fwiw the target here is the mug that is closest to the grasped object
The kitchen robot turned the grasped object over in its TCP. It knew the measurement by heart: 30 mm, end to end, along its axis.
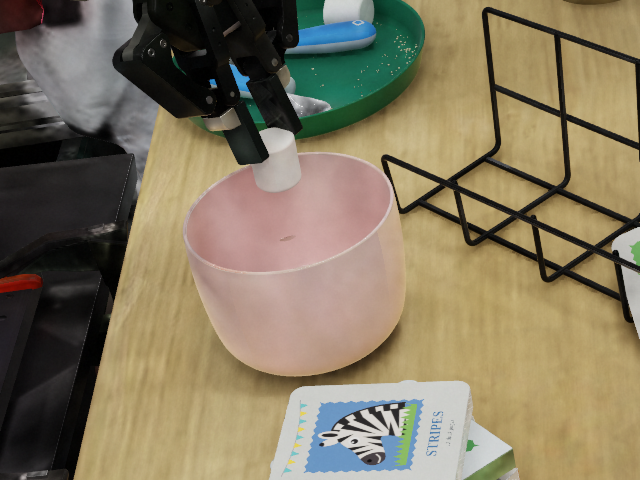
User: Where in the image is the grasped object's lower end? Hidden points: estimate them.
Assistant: [278, 182]
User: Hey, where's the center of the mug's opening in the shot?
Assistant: [289, 216]
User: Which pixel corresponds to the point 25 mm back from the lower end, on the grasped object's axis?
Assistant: [271, 145]
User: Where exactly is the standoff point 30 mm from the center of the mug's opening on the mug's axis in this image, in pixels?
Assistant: [279, 173]
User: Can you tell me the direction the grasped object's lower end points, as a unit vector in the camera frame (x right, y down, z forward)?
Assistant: [0.16, 0.83, 0.53]
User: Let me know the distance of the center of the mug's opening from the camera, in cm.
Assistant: 138.1 cm
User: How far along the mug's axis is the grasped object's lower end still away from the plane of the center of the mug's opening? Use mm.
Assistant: 14.8 mm
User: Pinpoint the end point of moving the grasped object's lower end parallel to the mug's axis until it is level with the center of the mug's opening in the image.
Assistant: [283, 203]
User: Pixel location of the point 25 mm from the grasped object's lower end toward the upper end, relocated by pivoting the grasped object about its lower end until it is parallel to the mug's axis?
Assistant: [270, 146]
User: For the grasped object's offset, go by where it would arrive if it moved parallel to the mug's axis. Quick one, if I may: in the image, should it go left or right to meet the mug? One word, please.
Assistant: right
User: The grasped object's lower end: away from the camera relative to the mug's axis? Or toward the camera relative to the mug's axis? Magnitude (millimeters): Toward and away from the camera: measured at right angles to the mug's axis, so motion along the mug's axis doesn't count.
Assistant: Away, 15.4 mm
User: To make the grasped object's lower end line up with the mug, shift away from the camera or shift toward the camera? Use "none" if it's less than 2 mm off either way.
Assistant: Toward
